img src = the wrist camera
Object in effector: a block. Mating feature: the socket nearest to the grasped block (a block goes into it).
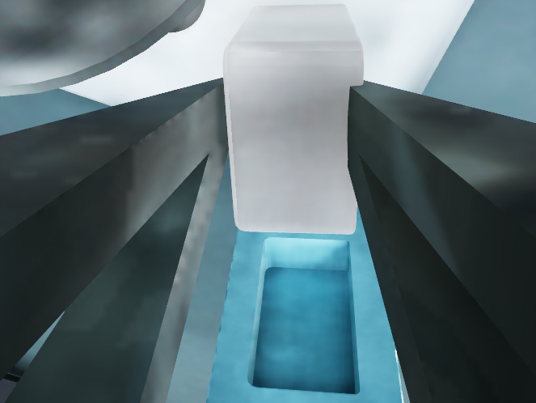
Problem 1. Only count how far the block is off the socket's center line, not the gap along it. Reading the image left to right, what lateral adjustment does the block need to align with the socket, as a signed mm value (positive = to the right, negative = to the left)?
+1.8 mm

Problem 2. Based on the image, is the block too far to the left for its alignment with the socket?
Yes

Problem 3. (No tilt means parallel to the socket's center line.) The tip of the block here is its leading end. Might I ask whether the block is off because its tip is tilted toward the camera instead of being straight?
Yes

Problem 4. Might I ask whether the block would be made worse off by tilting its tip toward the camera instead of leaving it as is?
Yes
